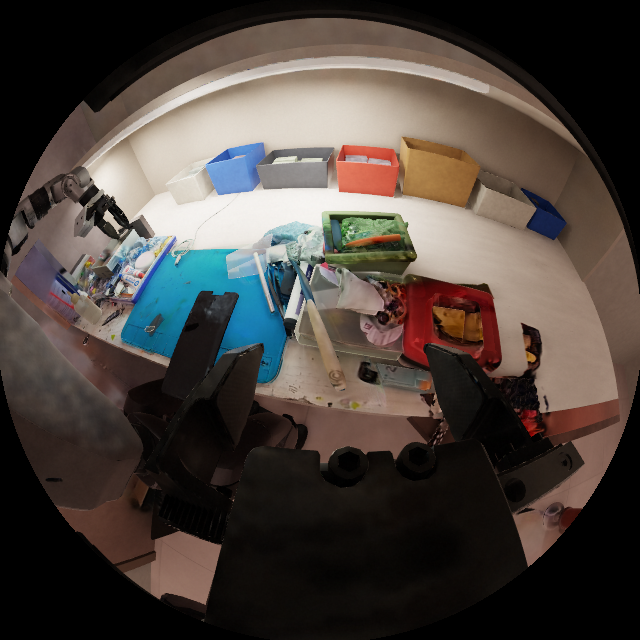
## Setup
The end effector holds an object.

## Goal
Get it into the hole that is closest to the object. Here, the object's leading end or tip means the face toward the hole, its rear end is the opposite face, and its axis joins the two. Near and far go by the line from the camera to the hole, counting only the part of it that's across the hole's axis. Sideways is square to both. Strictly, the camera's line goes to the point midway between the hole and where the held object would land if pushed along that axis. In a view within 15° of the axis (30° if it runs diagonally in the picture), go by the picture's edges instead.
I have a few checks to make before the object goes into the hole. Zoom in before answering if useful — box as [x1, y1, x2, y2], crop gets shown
[70, 170, 170, 270]
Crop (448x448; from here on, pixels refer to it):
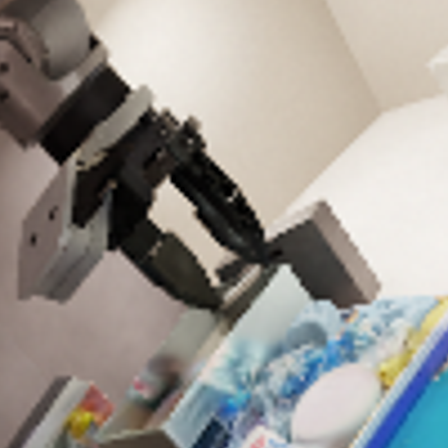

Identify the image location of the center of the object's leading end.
(247, 276)

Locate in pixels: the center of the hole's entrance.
(257, 263)

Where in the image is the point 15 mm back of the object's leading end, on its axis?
(238, 293)

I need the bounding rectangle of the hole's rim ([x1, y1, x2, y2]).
[232, 247, 284, 280]

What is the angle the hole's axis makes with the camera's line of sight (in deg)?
46 degrees

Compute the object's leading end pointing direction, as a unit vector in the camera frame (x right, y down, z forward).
[-0.26, -0.83, 0.49]

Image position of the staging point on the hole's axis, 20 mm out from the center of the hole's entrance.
(242, 287)

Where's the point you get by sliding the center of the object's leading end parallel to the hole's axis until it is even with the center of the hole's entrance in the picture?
(269, 244)

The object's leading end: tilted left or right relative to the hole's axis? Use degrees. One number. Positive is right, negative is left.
-3

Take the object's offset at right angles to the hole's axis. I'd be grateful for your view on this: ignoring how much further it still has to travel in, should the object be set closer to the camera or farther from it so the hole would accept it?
farther

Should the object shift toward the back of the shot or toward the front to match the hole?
Toward the back

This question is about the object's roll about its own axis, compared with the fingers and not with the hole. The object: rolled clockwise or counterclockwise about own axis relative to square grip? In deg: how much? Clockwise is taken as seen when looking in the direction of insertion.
counterclockwise, 1 degree
